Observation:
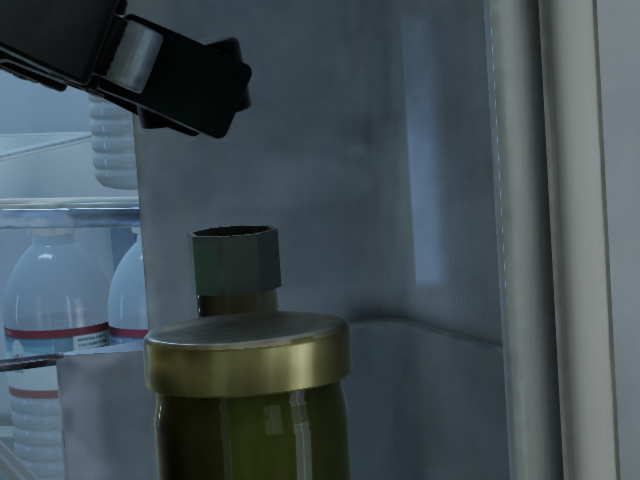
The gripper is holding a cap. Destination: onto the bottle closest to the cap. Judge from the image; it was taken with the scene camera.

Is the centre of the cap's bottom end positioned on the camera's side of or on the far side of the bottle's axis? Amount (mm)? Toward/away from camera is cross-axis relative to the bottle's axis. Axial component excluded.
Can't tell exactly from this view: somewhere between 10 mm to the camera's side and 1 mm to the far side. A closer look or another angle would help.

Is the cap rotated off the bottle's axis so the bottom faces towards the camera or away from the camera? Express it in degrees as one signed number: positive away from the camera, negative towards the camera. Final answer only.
1

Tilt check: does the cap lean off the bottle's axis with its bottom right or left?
right
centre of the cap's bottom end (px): [196, 117]
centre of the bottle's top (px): [231, 230]
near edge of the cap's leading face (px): [196, 122]
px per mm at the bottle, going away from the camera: 0.4
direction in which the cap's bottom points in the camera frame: [0.18, 0.97, 0.14]
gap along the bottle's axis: 32 mm
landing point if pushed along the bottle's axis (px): [204, 232]
